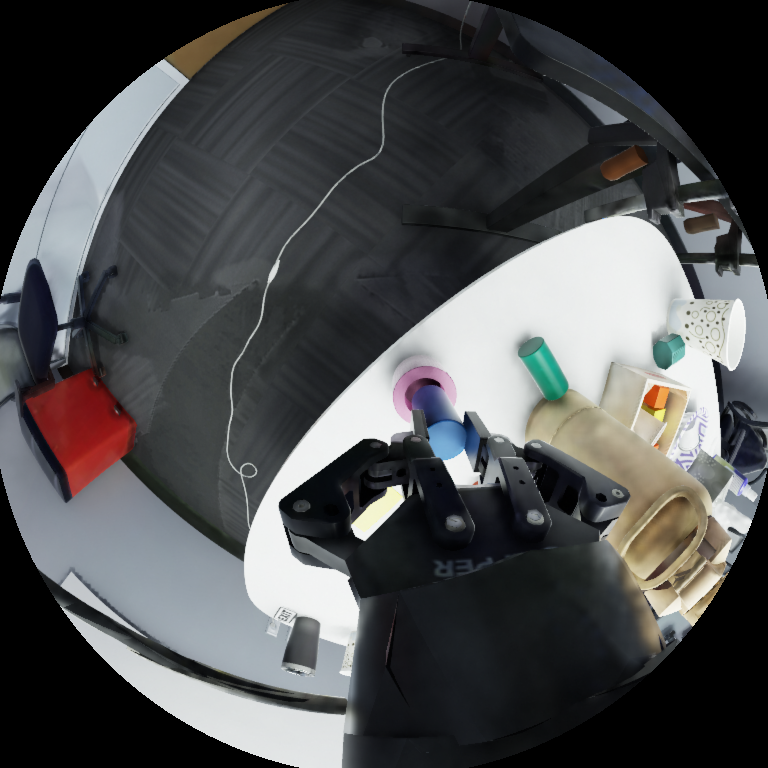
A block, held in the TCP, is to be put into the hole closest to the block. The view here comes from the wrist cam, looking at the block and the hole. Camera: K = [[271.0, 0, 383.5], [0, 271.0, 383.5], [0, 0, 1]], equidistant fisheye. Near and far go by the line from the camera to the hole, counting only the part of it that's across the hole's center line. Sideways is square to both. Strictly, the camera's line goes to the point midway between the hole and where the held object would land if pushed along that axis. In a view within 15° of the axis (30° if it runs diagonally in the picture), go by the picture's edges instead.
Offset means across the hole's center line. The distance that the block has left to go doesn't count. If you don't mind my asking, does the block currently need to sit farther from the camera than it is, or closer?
closer

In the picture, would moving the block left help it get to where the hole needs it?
Yes

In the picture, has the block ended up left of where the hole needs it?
No

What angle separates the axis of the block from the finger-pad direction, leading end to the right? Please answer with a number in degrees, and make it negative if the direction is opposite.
-3

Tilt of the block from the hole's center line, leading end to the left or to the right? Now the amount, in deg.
0 deg

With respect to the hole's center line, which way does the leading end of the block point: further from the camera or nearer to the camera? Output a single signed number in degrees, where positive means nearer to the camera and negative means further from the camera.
1

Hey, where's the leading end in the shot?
(429, 401)

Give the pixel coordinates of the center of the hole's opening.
(425, 397)

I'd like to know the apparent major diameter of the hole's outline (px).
41

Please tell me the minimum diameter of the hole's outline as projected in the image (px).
38

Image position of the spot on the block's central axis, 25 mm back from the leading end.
(434, 415)

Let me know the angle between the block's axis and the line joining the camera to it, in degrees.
25

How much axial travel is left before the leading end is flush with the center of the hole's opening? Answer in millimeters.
3.1 mm

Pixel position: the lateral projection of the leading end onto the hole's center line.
(425, 399)

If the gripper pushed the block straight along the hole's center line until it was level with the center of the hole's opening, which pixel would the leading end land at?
(429, 400)

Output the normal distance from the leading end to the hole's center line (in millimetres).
4.0
